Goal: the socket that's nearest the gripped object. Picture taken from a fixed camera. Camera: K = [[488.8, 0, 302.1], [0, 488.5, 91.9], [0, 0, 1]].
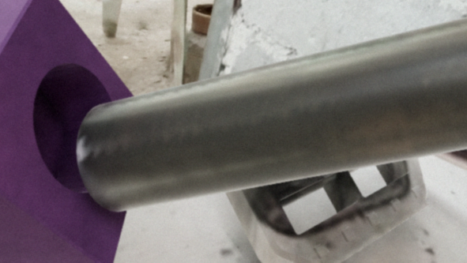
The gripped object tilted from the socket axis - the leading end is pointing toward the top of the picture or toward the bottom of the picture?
down

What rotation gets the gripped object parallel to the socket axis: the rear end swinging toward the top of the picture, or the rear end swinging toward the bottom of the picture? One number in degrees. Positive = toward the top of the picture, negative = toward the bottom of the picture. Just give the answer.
-2
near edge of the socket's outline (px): (34, 132)

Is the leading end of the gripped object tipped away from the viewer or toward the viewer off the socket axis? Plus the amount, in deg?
away, 2°

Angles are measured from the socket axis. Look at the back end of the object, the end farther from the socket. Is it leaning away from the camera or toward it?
Toward it
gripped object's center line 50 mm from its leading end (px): (299, 118)

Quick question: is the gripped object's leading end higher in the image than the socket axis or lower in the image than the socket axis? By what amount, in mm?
lower, 9 mm
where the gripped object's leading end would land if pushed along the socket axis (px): (102, 159)
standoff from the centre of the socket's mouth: 3 mm

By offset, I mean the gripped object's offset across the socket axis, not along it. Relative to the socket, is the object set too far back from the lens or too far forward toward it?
Too far back from the lens, 6 mm.

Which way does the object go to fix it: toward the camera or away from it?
Toward the camera, 6 mm.
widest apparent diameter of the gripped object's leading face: 109 px
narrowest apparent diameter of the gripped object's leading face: 67 px
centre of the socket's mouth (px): (81, 127)
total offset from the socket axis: 11 mm
